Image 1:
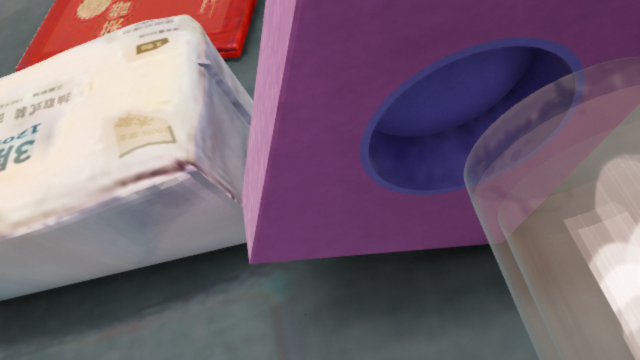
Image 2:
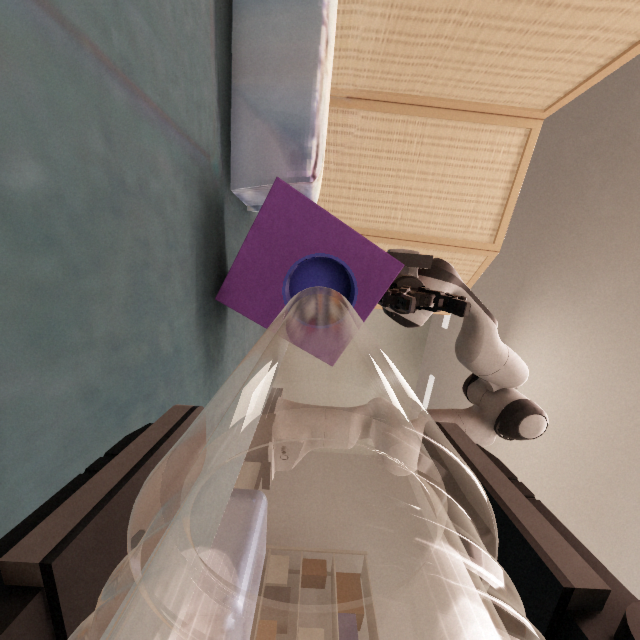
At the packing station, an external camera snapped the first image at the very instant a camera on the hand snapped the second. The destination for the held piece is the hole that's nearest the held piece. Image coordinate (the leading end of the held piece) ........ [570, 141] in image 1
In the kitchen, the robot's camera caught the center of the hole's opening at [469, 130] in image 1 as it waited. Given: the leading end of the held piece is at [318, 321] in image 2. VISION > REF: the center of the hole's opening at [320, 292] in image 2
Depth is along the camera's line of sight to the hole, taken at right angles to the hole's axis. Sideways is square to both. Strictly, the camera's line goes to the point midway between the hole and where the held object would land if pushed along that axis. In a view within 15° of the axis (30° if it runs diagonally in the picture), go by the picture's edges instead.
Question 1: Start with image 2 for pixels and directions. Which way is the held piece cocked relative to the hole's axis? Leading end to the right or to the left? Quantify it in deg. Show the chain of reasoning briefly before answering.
Leading end at [318, 321]
50 mm back along its center line: [318, 339]
If it were straight, that would be at [318, 340]
The difference has a component of 0.2 px to the left
At about 1.38 px/mm, that's 0.2 / 1.38 = 0.1 mm
Its back end leans asin(0.1 / 50) = 0° that way
Answer: 0°
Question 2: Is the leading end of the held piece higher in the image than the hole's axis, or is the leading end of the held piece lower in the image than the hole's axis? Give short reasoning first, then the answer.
Leading end at [318, 321], hole at [320, 292]
Gap along the axis ≈ 16.0 mm
Pushed straight in, it lands at [318, 317]
Its miss has a component of 24.7 px toward the bottom of the picture
Scale that way ≈ 0.98 px/mm
Offset = 24.7 / 0.98 = 25.2 mm
Answer: Lower
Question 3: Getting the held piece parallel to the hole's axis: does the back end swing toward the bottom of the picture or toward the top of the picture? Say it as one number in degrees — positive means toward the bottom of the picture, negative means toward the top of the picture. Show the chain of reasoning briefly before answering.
Leading end at [318, 321]
50 mm back along its center line: [318, 339]
If it were straight, that would be at [318, 340]
The difference has a component of 0.6 px toward the top of the picture
At about 1.3 px/mm, that's 0.6 / 1.3 = 0.5 mm
Its back end leans asin(0.5 / 50) = 1° that way, so its leading end points toward the bottom of the picture
Answer: 1
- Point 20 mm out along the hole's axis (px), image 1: [493, 179]
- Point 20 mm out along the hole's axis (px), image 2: [320, 295]
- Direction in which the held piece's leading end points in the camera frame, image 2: [0.00, -0.26, 0.97]
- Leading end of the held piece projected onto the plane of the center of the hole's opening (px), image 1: [546, 103]
